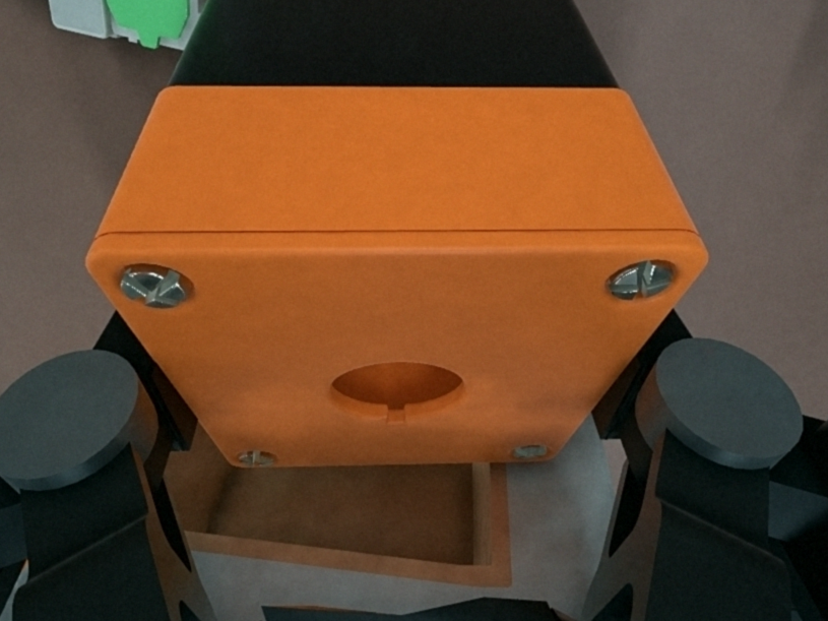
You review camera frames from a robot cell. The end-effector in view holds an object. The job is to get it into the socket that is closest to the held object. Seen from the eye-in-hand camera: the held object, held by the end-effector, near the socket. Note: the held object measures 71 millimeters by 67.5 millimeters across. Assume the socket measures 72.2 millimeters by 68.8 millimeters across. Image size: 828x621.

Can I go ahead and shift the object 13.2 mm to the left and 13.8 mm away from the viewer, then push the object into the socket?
Not yet. That move goes the wrong way. Swing the object's back end 17° away from the viewer, pivoting on its leading end. Twist it 9° clockwise, as seen from its back end. Shift the object 13.2 mm to the left and 13.8 mm toward the viewer. Then push it straight in.
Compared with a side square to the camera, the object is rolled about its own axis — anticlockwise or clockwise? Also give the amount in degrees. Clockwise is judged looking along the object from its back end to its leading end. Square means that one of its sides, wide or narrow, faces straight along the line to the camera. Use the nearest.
anticlockwise, 2°
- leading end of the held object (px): (391, 332)
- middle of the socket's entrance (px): (341, 403)
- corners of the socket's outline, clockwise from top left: (250, 300), (486, 322), (492, 572), (127, 522)
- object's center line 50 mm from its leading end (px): (394, 200)
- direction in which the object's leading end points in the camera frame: [-0.03, 0.64, 0.77]
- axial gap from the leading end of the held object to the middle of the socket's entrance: 10.0 mm
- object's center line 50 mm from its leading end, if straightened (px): (393, 156)
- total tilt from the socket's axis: 17°
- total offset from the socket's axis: 19.1 mm
